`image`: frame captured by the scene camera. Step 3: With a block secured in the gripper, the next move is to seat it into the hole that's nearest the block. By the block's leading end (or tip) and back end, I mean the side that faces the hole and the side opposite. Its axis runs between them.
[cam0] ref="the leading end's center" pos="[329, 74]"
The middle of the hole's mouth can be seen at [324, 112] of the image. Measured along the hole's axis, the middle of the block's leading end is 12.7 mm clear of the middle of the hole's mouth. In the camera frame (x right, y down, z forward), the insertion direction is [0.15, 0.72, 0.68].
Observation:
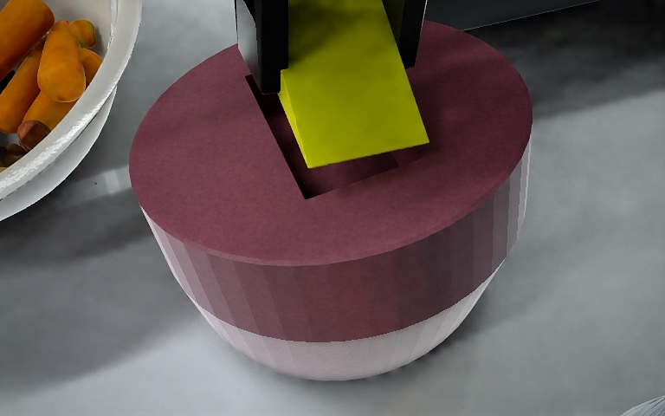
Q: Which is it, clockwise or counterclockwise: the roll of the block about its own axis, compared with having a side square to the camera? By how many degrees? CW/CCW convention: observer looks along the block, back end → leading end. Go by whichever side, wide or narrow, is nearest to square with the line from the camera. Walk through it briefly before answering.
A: Across its leading end, its midline runs from [272, 84] to [383, 64]
Square to the camera, that would run from [271, 71] to [387, 77]
So it's rolled about 20° counterclockwise
Final answer: Counterclockwise, 20°
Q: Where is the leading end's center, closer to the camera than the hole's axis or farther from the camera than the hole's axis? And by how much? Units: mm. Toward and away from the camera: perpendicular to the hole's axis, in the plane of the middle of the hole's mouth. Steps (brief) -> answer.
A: Leading end at [329, 74], hole at [324, 112]
Gap along the axis ≈ 12.7 mm
Pushed straight in, it lands at [336, 114]
Its miss has a component of 4.2 px closer to the camera
Scale that way ≈ 2.14 px/mm
Offset = 4.2 / 2.14 = 2.0 mm
Final answer: Closer, 2.0 mm
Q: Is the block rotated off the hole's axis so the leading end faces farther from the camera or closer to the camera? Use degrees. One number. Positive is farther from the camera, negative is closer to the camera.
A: 8
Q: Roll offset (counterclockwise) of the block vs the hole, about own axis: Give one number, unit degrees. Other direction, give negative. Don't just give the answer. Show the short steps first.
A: Across its leading end, its midline runs from [272, 84] to [383, 64]
Matched to the hole, that would run from [273, 85] to [383, 63]
So it's rolled about 2° clockwise
Final answer: -2
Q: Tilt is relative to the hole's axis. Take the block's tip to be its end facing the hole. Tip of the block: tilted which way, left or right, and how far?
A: 10° to the left
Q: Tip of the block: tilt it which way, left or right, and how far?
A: 10° to the right
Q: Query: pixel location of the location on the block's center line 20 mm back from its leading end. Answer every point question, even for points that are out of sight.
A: [332, 6]
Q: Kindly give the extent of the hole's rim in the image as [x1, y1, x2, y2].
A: [244, 46, 424, 199]
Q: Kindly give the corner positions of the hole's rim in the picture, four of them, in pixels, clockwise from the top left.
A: [244, 76], [339, 46], [424, 158], [305, 199]
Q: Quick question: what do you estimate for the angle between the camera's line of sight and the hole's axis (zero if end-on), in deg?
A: 55°
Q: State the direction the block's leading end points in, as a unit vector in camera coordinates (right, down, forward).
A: [-0.04, 0.64, 0.77]
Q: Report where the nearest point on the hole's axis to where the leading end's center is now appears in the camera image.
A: [316, 72]
